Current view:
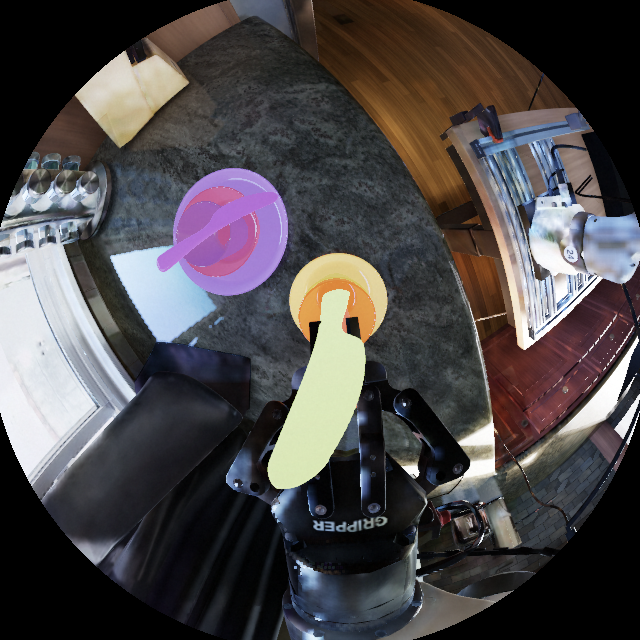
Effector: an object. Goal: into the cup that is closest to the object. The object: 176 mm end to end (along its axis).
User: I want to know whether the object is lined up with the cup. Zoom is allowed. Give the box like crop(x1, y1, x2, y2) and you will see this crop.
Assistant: crop(190, 150, 420, 380)
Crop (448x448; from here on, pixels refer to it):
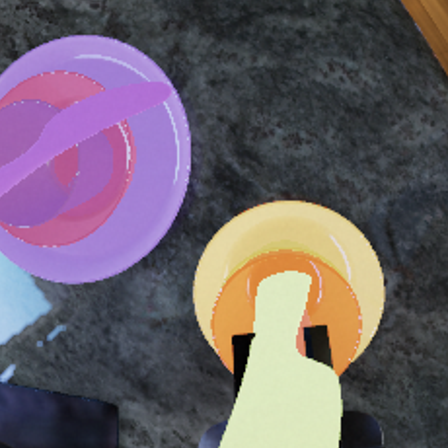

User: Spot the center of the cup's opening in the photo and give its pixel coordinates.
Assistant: (286, 328)

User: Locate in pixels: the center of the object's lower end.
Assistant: (286, 275)

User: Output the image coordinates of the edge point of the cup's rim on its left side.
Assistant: (214, 333)

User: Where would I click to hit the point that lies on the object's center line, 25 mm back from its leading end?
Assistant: (284, 289)

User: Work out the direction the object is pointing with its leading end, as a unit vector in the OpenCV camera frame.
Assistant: [0.11, -0.34, 0.93]

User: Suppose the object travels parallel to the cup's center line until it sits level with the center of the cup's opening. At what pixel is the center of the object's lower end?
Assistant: (286, 269)

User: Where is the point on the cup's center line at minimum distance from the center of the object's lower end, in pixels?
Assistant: (287, 337)

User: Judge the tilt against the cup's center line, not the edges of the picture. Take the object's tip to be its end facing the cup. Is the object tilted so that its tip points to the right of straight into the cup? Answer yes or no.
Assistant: yes

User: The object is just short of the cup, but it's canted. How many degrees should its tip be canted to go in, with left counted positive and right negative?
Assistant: +3°

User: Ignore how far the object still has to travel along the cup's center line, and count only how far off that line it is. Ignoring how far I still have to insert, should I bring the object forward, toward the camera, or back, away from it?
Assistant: I should bring it back.
